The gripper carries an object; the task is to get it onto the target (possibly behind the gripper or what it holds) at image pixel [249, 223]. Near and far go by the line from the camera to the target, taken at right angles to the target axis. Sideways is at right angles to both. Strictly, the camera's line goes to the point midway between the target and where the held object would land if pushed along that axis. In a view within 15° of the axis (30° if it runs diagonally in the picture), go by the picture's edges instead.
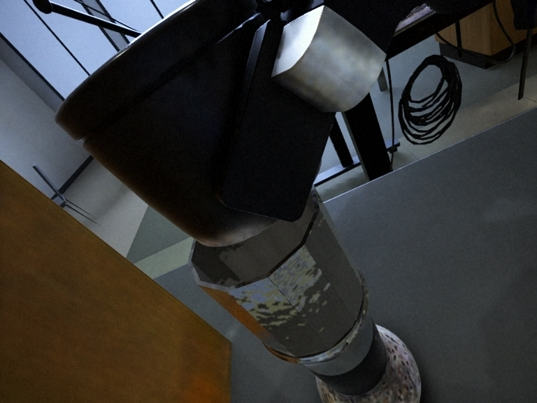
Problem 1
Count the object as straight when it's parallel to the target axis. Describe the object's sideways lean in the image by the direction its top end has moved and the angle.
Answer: Left, 2°
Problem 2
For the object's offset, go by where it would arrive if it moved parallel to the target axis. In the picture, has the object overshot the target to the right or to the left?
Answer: It has overshot to the right.
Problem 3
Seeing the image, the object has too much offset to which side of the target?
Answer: The right
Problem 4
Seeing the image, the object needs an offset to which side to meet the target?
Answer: The left
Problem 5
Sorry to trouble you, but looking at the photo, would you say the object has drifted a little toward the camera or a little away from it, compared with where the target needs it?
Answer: away
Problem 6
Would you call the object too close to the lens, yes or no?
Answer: No
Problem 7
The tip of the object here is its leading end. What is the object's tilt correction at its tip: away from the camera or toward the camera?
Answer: The tip needs 5° away from the camera.
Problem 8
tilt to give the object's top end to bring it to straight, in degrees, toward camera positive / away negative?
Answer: +5°
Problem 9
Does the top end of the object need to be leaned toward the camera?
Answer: Yes
